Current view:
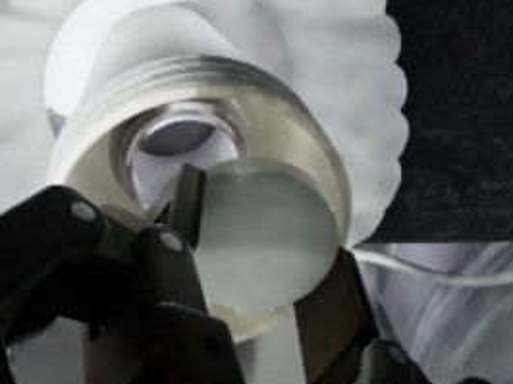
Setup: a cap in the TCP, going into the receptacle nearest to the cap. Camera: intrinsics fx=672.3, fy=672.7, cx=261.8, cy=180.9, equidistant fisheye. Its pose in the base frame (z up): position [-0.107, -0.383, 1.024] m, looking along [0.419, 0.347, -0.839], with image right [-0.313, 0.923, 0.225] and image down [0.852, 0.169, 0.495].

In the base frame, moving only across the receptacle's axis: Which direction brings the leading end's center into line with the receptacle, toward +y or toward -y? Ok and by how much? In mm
11 mm -y
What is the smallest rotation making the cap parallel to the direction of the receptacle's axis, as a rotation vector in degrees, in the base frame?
[-12, -3, 0]
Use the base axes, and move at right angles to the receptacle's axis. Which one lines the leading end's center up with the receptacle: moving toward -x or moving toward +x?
+x
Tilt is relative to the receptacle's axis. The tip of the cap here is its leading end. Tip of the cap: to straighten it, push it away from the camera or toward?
Toward
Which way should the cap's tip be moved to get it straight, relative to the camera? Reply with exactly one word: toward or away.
toward
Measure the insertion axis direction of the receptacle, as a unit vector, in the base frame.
[0.00, 0.00, -1.00]
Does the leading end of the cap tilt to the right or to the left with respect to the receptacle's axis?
Right
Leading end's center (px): (253, 229)
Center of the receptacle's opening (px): (201, 235)
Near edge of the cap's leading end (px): (233, 158)
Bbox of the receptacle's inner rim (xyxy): [54, 98, 341, 342]
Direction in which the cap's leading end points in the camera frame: [-0.02, -0.50, 0.87]
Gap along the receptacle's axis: 7 mm
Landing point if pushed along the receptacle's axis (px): (248, 215)
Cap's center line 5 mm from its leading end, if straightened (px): (257, 240)
